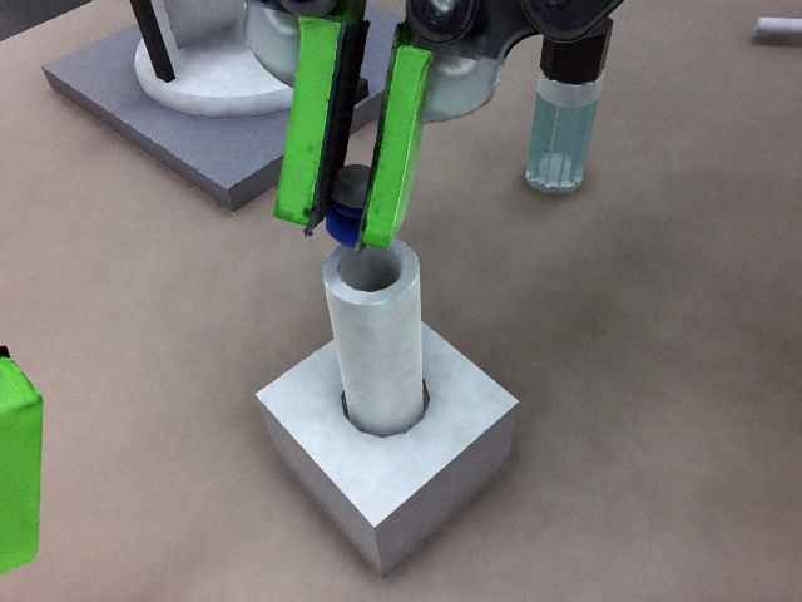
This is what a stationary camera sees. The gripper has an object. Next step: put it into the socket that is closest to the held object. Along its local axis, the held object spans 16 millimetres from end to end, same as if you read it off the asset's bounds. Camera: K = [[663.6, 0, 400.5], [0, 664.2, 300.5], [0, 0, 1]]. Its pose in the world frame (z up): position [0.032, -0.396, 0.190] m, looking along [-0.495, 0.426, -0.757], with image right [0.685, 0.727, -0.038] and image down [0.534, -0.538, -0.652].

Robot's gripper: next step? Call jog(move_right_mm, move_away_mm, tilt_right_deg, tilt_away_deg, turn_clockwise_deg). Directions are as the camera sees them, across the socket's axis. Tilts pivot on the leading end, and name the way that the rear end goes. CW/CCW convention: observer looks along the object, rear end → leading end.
jog(3.3, -8.7, -11, -6, 0)

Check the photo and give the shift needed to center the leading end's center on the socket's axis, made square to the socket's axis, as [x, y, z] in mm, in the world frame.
[8.9, -2.5, 0.0]

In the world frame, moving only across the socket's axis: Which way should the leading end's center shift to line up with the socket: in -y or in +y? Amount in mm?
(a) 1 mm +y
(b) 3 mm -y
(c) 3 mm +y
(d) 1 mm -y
b

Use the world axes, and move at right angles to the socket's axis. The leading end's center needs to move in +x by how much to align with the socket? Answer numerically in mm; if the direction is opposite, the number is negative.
9

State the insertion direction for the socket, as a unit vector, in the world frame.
[0.00, 0.00, -1.00]
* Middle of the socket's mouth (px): (371, 267)
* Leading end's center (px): (352, 235)
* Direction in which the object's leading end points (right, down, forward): [-0.14, 0.73, 0.67]
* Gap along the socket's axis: 2 mm
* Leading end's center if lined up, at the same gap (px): (370, 260)
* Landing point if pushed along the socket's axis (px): (353, 242)
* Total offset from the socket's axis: 9 mm
